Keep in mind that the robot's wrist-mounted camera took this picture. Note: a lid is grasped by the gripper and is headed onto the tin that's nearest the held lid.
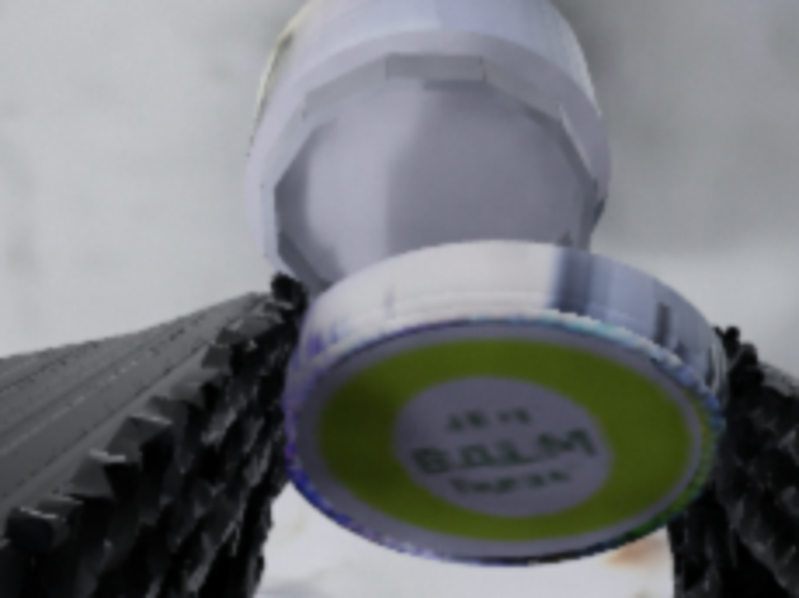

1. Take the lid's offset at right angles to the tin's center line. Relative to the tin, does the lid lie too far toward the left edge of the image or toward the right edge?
It lies too far toward the right edge.
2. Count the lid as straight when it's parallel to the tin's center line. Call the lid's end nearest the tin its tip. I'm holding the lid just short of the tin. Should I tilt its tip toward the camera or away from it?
Away from the camera.
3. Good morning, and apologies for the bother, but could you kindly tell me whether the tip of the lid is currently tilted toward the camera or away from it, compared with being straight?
Toward
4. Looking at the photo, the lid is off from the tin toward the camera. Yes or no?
No
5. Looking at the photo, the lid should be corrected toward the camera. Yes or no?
Yes
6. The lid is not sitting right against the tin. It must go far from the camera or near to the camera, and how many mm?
Near to the camera, by 4 mm.
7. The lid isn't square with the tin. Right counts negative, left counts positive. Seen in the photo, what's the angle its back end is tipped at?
7.5°
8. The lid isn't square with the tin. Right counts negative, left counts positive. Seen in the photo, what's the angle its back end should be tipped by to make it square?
-7.5°
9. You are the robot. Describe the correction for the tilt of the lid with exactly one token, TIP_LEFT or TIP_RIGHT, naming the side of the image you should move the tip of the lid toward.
TIP_LEFT
